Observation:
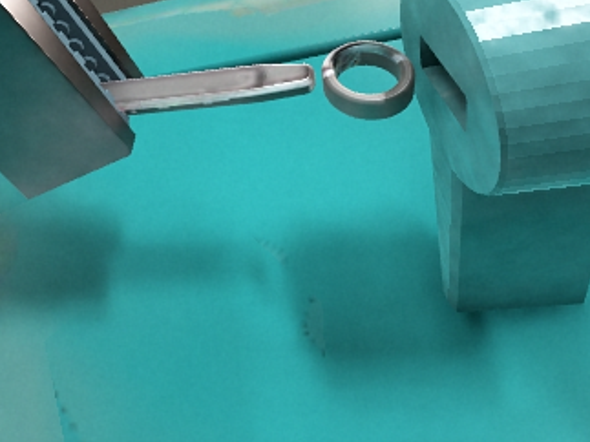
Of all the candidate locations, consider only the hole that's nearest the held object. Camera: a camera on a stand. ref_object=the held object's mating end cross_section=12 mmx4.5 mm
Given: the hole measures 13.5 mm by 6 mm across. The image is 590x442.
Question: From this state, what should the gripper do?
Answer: Swing the held object's tail end 5° toward the bottom of the picture and 2° toward the viewer, pivoting on its leading end. Turn it 11° anticlockwise, as seen from its tail end. Shift the held object 1.4 mm toward the bottom of the picture and 6.9 mm toward the viewer. Then guide it straight in.
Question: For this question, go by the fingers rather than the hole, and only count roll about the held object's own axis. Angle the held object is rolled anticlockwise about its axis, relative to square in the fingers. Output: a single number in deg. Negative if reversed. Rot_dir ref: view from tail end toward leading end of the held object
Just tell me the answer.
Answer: -18
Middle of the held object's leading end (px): x=413, y=74
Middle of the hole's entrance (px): x=441, y=80
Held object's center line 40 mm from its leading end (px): x=146, y=100
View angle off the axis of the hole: 74°
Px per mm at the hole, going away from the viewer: 2.5
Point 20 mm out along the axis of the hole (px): x=284, y=107
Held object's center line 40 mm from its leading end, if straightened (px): x=147, y=121
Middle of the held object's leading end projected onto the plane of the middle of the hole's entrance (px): x=422, y=72
